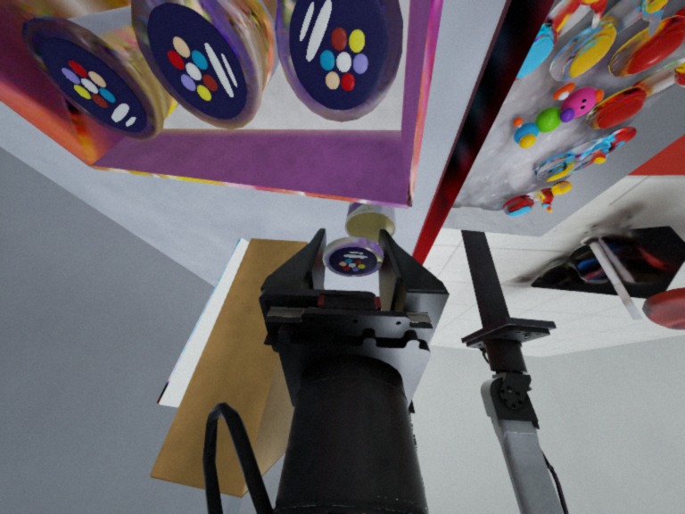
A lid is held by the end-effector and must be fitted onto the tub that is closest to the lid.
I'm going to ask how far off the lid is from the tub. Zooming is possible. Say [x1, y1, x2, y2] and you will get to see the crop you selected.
[280, 180, 400, 300]
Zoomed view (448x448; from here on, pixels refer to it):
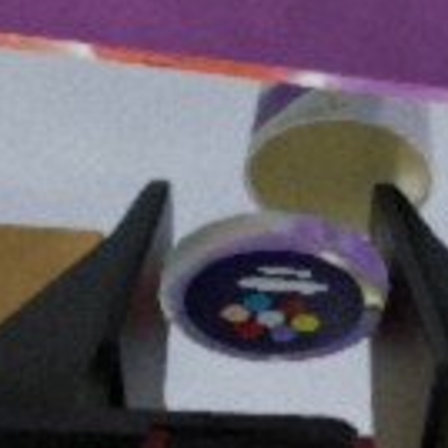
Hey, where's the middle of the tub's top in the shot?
(337,184)
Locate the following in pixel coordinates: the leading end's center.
(273,285)
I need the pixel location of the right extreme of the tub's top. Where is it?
(399,188)
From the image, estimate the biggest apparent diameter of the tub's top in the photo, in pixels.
123 px
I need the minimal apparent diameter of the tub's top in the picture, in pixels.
78 px
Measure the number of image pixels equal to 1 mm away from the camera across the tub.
2.8
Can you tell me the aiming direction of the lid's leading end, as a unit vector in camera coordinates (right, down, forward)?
[0.05, -0.81, 0.58]
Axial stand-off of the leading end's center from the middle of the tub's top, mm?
28.8 mm
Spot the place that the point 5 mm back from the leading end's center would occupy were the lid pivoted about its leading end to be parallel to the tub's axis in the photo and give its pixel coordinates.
(271,306)
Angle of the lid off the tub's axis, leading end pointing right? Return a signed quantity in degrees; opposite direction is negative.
-4.4
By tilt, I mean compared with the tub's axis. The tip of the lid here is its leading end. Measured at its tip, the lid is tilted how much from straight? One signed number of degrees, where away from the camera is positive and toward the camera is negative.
+4.3°
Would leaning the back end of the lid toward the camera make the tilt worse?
Yes
